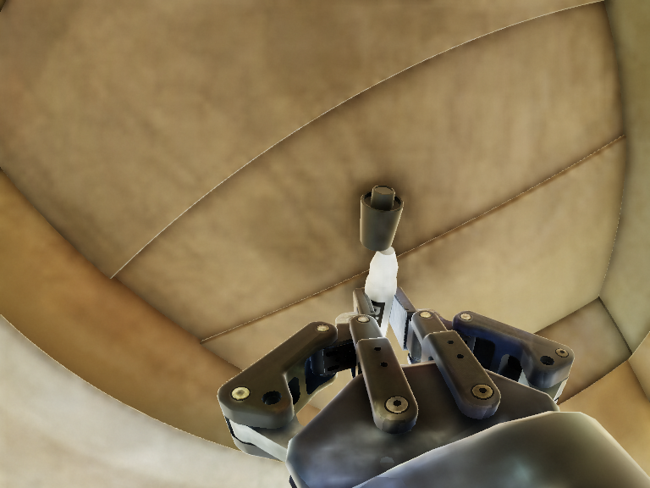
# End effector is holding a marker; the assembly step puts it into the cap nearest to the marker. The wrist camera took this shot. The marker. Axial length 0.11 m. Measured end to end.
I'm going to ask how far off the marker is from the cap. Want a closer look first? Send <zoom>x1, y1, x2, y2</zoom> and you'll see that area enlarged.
<zoom>360, 230, 460, 330</zoom>
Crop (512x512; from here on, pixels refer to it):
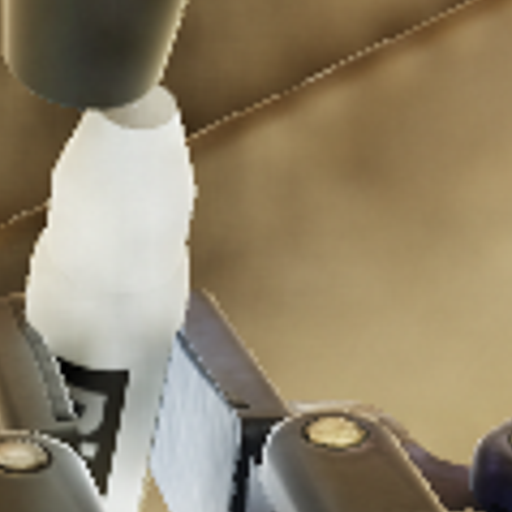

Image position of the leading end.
(135, 103)

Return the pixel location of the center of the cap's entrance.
(83, 58)

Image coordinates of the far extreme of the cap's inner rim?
(92, 14)

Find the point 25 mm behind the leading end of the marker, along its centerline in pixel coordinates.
(108, 288)

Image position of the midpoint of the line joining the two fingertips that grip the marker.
(87, 372)

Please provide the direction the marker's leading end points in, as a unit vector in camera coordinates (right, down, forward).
[-0.02, -0.80, -0.60]

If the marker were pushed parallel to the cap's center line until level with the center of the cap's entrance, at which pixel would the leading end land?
(142, 70)

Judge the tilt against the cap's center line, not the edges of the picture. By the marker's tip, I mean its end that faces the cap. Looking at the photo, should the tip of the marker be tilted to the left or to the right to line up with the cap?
To the right.

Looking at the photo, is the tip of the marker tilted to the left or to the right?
To the left.

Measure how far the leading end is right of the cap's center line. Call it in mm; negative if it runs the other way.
5.7

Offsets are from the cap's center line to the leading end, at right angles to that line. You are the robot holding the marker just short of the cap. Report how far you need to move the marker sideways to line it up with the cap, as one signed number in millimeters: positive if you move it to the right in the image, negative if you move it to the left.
-5.7 mm

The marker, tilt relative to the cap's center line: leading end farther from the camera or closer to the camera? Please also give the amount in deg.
1 deg farther
